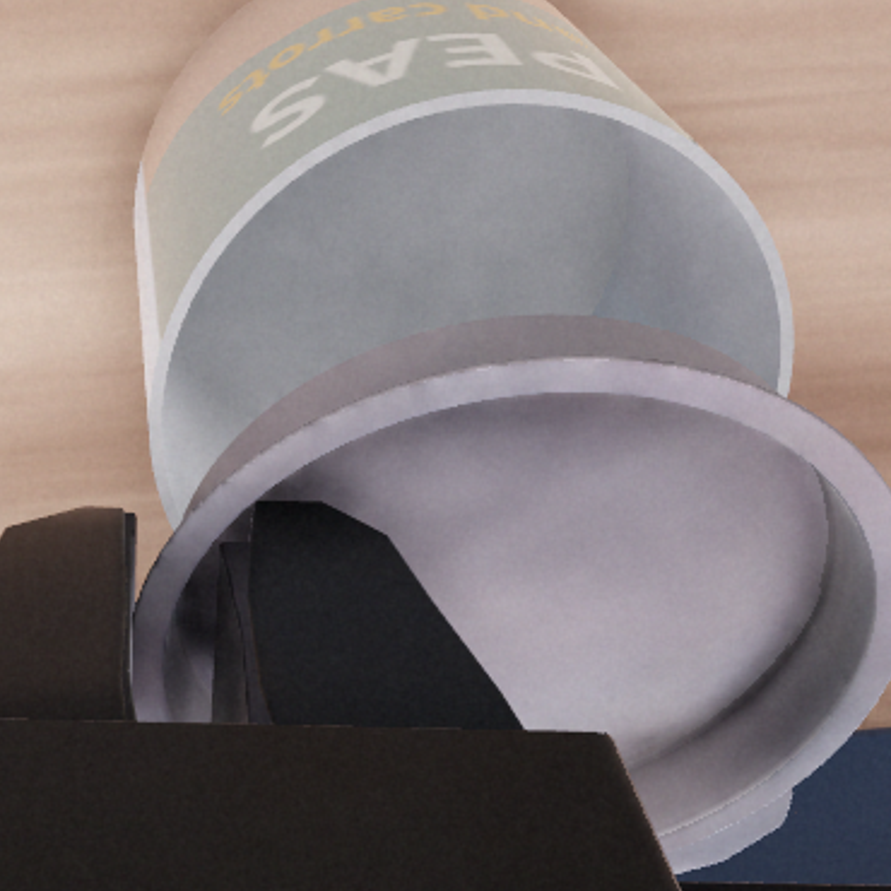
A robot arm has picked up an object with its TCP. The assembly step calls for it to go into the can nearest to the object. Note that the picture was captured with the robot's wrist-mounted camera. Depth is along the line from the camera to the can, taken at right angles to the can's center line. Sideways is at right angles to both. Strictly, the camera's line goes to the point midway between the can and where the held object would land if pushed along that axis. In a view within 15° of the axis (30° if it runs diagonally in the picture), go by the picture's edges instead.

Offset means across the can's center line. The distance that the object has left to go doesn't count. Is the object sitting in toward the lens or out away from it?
out
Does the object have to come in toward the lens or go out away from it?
in
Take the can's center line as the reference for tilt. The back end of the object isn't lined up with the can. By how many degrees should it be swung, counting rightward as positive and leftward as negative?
+7°
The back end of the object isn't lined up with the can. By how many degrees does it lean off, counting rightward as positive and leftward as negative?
-7°
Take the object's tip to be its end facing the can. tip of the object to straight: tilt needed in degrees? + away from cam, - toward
+8°
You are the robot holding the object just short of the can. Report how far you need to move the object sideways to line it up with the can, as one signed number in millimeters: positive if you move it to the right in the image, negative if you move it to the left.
+4.1 mm
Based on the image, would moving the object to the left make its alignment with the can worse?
Yes
